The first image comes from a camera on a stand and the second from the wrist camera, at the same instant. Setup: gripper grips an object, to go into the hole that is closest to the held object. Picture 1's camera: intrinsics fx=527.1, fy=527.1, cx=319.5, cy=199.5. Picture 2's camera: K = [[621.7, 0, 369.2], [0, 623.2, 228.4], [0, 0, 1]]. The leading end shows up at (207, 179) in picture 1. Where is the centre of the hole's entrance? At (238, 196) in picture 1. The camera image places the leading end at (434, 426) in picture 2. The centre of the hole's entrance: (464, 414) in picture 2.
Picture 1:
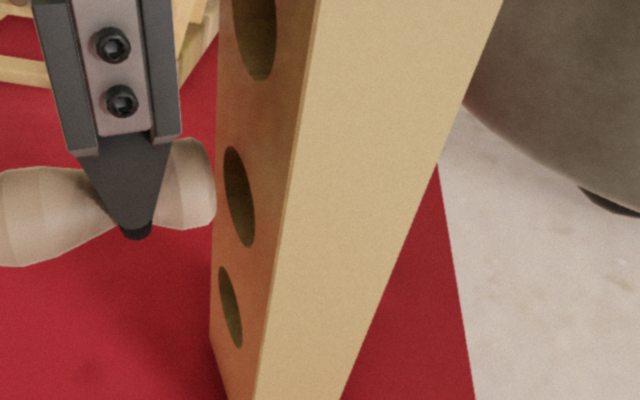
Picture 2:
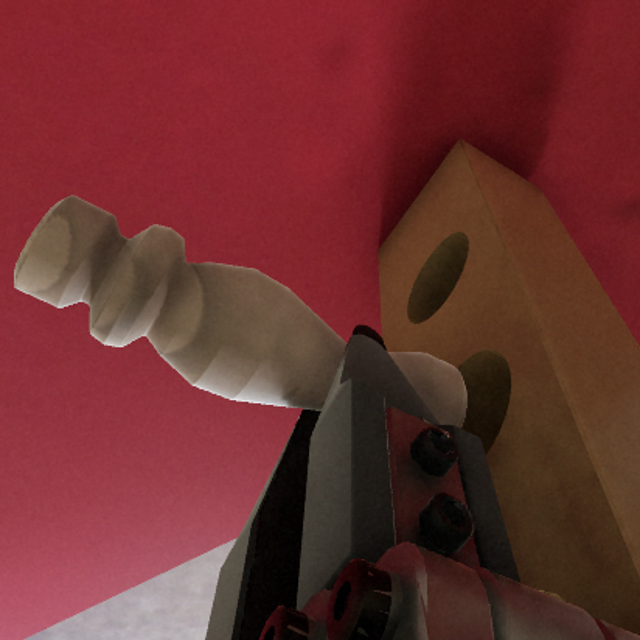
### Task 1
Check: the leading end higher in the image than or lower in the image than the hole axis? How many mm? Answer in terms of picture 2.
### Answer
4.6 mm lower

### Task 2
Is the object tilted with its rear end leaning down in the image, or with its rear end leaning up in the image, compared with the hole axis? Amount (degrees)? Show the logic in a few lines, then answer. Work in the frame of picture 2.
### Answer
Leading end at (434, 426)
50 mm back along its center line: (194, 304)
If it were straight, that would be at (191, 310)
The difference has a component of 6.6 px up in the image
At about 6.11 px/mm, that's 6.6 / 6.11 = 1.1 mm
Its rear end leans asin(1.1 / 50) = 1° that way, so its leading end points down in the image
Answer: 1 degree up

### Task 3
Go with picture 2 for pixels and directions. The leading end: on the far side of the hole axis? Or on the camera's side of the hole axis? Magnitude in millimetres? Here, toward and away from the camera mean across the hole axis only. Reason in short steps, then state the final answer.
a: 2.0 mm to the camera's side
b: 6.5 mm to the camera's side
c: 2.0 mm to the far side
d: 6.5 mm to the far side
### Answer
Picture 2: leading end at (434, 426), hole at (464, 414)
Picture 1: leading end at (207, 179), hole at (238, 196)
Let g be the gap along the axis, d the offset away from picture 2's camera, and s the offset downward in picture 2
s ≈ 4.6 mm
In picture 2 it looks 4.1 mm out along the axis: 0.87 g + 0.5 d - 0.01 s = 4.1
In picture 1 it looks -5.7 mm across the axis (down is positive): 0.99 d + 0.17 s = -5.7
Solving: g = 8.5 mm, d = -6.5 mm
Answer: b

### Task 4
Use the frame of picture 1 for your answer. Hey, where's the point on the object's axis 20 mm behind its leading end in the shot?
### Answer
(124, 192)

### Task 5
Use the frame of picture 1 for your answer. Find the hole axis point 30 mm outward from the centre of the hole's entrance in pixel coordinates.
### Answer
(121, 216)

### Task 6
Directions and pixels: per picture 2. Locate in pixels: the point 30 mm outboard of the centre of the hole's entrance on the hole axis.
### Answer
(338, 352)

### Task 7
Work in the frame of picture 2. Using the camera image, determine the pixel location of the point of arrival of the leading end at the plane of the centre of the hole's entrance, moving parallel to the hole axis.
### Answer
(471, 443)

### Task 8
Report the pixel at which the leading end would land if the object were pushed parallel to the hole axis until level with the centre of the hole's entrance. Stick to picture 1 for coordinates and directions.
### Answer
(239, 174)

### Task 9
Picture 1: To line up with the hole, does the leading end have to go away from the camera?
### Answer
yes
